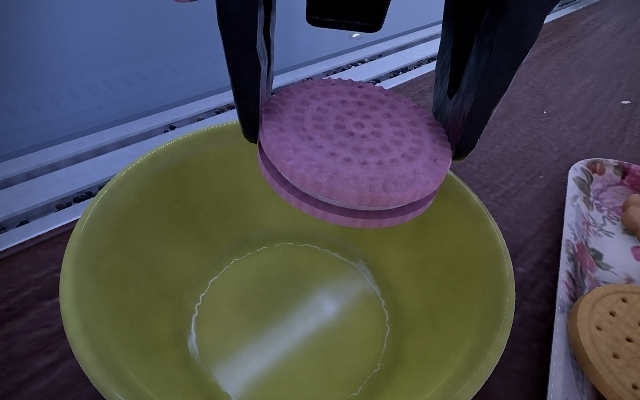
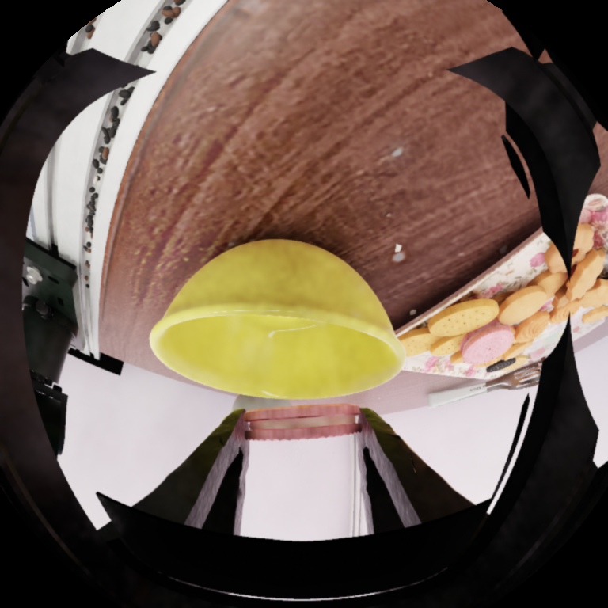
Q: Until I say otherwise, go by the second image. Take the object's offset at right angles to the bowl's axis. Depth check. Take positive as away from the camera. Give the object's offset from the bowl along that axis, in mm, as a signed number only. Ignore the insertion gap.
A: -7.5
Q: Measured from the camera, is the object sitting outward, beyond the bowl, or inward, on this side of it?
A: Inward
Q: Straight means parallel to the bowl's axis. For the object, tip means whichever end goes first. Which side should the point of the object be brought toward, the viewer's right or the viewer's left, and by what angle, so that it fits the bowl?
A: The viewer's right, 5.2°
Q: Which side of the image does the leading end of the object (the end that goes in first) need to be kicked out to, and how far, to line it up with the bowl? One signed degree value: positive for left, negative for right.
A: -5.2°
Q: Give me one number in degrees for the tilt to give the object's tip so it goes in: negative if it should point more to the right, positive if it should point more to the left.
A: -5.2°
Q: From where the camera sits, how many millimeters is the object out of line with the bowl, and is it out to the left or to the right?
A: 11.9 mm, to the right
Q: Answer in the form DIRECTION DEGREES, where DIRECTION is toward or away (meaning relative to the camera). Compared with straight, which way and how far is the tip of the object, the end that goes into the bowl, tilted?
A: toward 2.6
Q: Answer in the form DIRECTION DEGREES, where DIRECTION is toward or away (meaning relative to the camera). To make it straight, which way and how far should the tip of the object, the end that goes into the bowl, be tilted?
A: away 2.6
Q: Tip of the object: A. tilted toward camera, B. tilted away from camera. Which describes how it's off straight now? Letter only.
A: A
